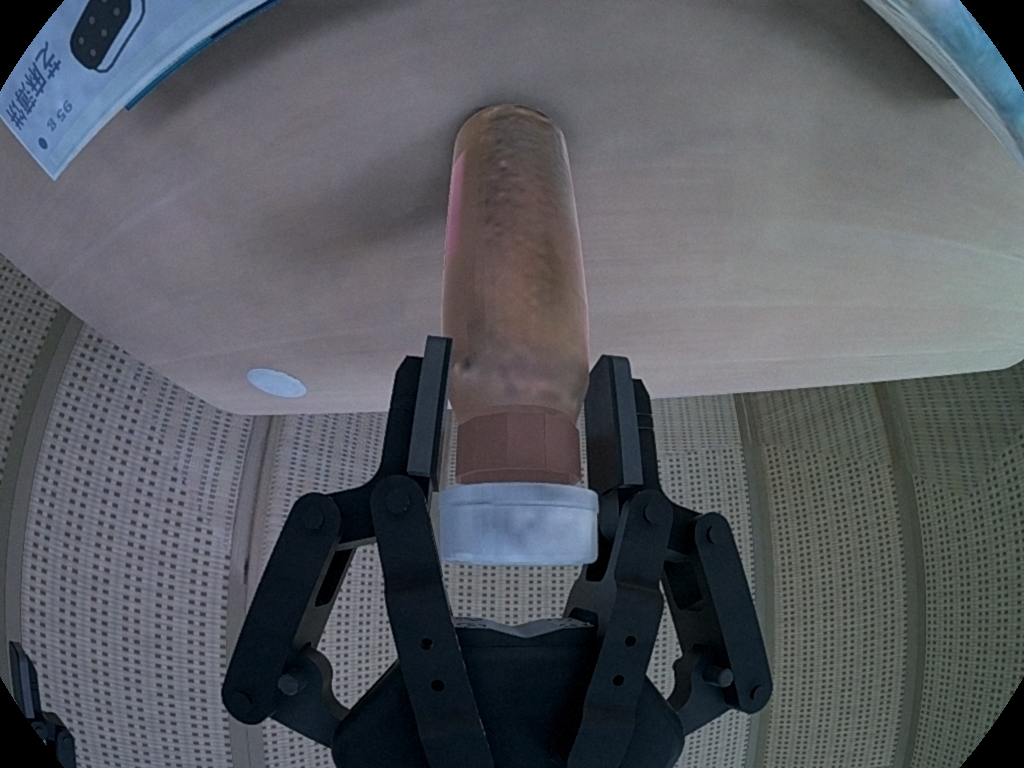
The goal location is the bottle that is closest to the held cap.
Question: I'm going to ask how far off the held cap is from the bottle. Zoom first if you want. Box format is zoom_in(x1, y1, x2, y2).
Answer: zoom_in(430, 370, 700, 640)
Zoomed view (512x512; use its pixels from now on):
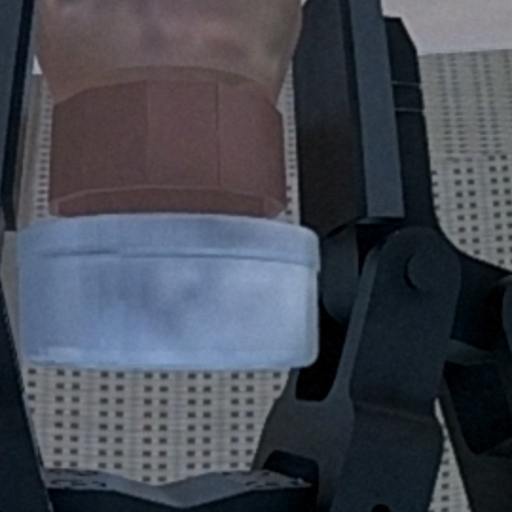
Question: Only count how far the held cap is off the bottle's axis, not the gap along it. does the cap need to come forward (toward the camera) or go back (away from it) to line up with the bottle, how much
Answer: back, 5.7 mm
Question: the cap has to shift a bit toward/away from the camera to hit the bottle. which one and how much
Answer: away, 5.7 mm
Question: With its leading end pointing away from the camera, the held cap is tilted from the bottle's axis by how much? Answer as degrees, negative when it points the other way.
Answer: 0
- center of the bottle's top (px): (165, 213)
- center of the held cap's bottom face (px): (167, 242)
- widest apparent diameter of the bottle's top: 239 px
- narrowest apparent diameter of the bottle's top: 48 px
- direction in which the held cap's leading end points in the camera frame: [0.01, -0.90, 0.43]
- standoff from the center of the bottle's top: 5.2 mm
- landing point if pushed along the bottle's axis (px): (167, 205)
